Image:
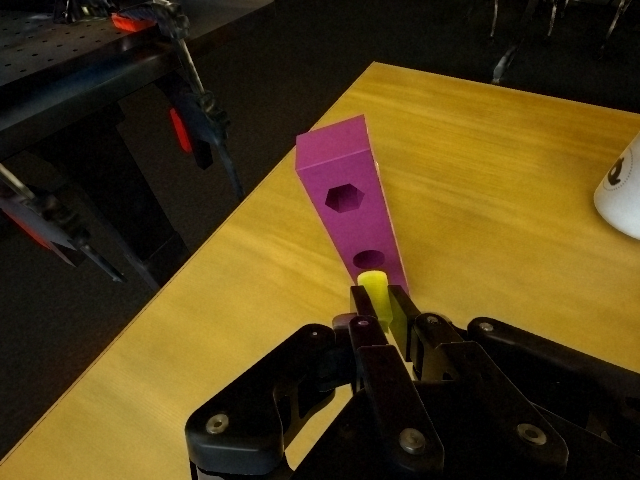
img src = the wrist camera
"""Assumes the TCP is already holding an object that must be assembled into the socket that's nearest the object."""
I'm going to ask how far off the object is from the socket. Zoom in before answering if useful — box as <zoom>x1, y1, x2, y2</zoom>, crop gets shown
<zoom>330, 230, 430, 330</zoom>
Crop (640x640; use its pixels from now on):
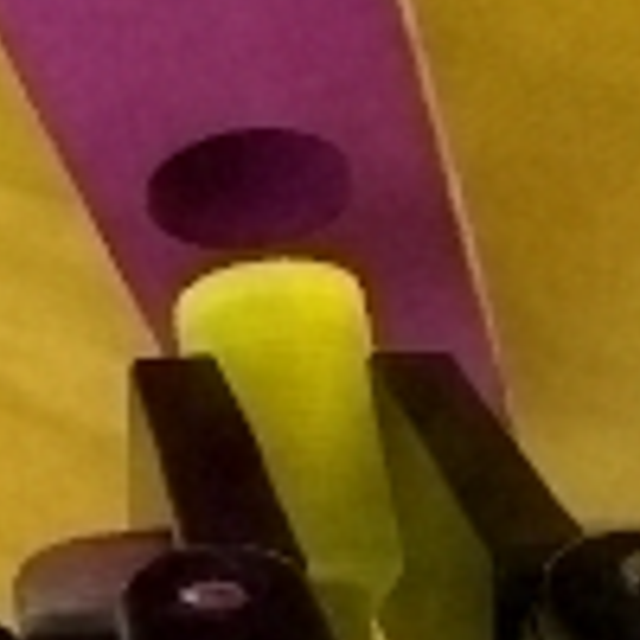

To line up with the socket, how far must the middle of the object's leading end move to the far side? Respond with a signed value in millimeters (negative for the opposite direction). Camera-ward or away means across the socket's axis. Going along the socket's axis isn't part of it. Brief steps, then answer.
Leading end at (267, 300), socket at (249, 191)
Gap along the axis ≈ 12.6 mm
Pushed straight in, it lands at (250, 181)
Its miss has a component of 9.8 px to the near side
Scale that way ≈ 6.29 px/mm
Offset = 9.8 / 6.29 = 1.6 mm
Answer: 1.6

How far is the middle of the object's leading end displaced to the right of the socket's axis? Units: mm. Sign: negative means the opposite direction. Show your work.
Leading end at (267, 300), socket at (249, 191)
Gap along the axis ≈ 12.6 mm
Pushed straight in, it lands at (250, 181)
Its miss has a component of 2.4 px right
Scale that way ≈ 11.17 px/mm
Offset = 2.4 / 11.17 = 0.2 mm
Answer: 0.2
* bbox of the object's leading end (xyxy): [175, 258, 361, 339]
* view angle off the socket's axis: 56°
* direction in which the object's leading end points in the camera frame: [-0.03, -0.84, 0.54]
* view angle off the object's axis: 65°
